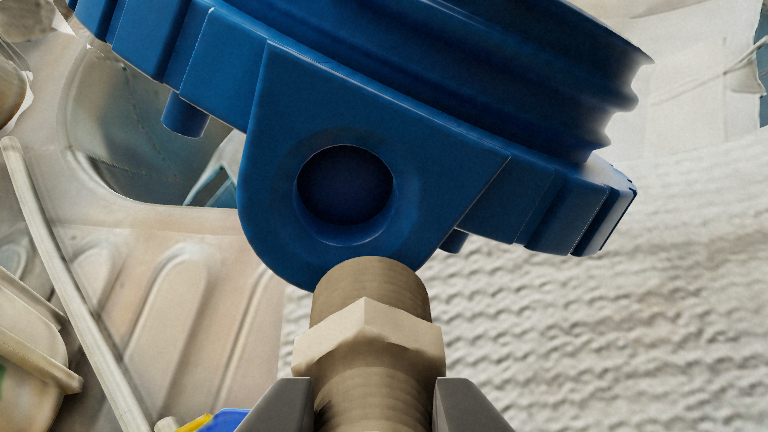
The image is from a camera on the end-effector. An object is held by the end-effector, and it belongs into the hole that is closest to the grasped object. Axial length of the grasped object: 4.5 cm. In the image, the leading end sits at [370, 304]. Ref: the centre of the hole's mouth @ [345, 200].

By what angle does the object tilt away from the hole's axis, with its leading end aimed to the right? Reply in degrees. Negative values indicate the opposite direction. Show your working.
Leading end at [370, 304]
20 mm back along its center line: [371, 423]
If it were straight, that would be at [376, 398]
The difference has a component of 4.7 px to the left
At about 11.1 px/mm, that's 4.7 / 11.1 = 0.4 mm
Its rear end leans asin(0.4 / 20) = 1° that way, so its leading end points to the right
=> 1

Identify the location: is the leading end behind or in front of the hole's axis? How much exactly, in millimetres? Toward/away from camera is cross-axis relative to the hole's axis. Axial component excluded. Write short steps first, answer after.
Leading end at [370, 304], hole at [345, 200]
Gap along the axis ≈ 14.5 mm
Pushed straight in, it lands at [368, 258]
Its miss has a component of 58.2 px away from the viewer
Scale that way ≈ 7.23 px/mm
Offset = 58.2 / 7.23 = 8.0 mm
=> Behind, 8.0 mm

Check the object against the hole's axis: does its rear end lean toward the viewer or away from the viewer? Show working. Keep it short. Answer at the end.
If it were straight, the object would be seen about 25° from end-on
It's seen about 33° from end-on
Its rear end leans 33 - 25 = 8° away from the viewer, so its leading end points toward the viewer
=> Away

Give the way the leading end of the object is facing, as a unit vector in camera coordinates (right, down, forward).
[-0.02, -0.44, 0.90]

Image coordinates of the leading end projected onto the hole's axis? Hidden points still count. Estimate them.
[344, 238]
